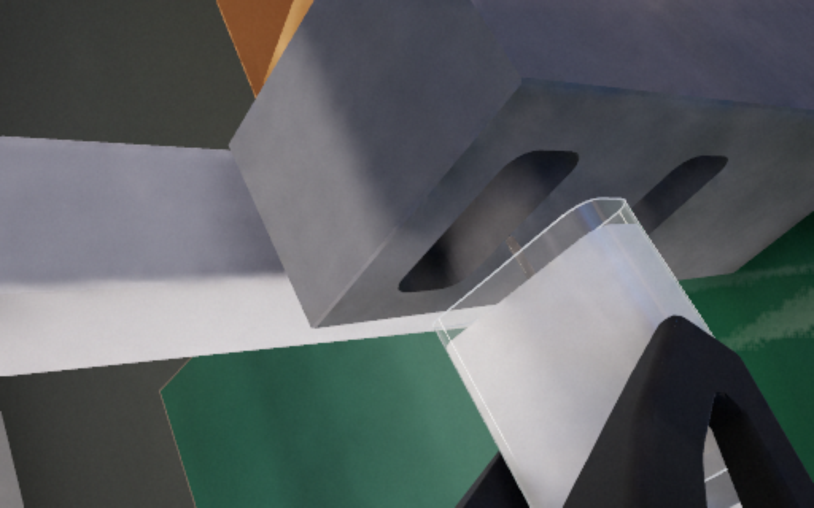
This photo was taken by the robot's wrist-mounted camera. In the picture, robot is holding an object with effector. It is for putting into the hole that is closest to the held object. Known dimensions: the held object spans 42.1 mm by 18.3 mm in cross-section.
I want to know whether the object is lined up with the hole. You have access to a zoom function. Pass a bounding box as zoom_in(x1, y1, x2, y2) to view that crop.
zoom_in(180, 0, 660, 480)
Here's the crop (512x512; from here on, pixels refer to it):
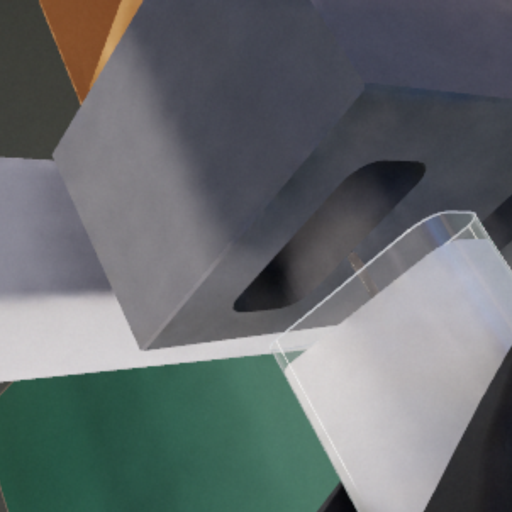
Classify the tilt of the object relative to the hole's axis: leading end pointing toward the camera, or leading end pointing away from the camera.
Toward
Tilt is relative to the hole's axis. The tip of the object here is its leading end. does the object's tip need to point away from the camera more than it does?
yes
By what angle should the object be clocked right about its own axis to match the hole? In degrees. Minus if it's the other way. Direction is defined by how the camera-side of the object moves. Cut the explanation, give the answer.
-7
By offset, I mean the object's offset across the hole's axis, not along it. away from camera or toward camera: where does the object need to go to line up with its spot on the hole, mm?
away from camera, 1.3 mm
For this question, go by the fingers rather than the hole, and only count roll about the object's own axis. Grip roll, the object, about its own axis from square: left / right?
Right
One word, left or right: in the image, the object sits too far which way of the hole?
right
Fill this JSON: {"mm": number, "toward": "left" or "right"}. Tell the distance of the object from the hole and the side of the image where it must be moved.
{"mm": 2.7, "toward": "left"}
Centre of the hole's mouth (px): [326, 241]
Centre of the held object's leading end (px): [351, 254]
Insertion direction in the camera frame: [-0.42, -0.81, 0.41]
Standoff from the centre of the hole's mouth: 5.0 mm
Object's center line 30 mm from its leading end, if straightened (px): [439, 404]
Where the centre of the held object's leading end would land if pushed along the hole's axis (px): [337, 231]
